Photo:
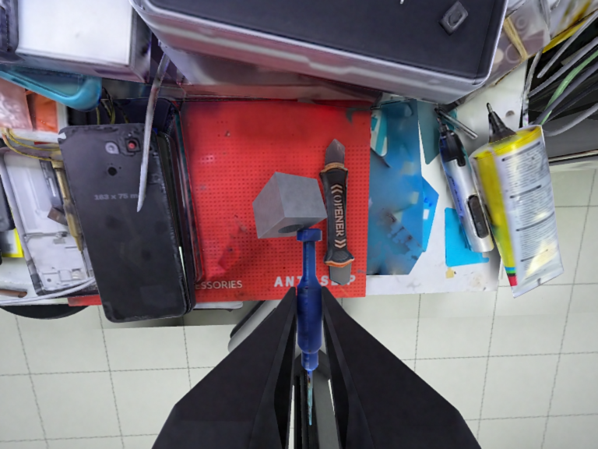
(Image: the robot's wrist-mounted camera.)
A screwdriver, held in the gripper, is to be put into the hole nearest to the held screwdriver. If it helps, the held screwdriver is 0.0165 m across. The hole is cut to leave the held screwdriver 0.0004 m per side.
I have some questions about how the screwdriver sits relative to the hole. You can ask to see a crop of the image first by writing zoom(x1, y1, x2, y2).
zoom(250, 220, 380, 350)
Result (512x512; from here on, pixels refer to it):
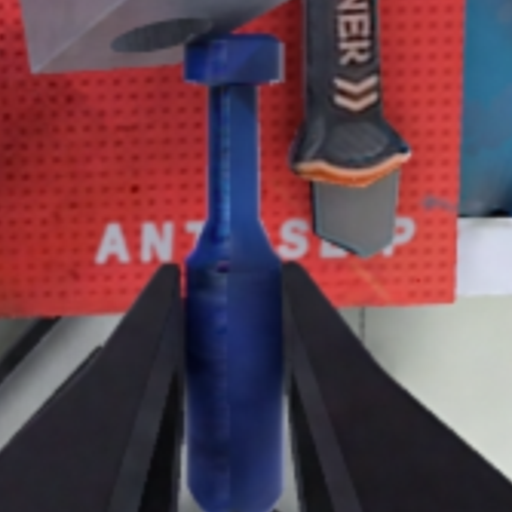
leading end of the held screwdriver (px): [232, 35]
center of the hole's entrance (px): [161, 36]
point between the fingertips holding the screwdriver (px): [230, 291]
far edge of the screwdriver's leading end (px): [232, 38]
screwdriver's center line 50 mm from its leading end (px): [234, 347]
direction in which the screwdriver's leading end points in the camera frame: [0.00, -1.00, 0.09]
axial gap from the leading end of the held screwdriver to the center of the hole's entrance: 2 mm
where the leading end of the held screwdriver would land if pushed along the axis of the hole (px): [229, 23]
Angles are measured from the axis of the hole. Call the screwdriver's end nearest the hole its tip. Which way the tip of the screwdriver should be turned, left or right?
It should be turned to the left.
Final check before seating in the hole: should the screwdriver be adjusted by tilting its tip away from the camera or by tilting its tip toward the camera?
It should be adjusted by tilting its tip 11° away from the camera.
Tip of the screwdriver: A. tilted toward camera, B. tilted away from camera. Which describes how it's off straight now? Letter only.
A
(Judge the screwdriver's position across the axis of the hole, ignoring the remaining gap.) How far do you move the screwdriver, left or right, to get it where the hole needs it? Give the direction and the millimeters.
12 mm left
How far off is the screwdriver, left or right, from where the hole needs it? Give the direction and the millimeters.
12 mm right
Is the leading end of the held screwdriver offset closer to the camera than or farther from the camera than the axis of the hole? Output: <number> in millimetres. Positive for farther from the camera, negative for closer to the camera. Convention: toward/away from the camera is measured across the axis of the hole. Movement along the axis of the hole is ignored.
2
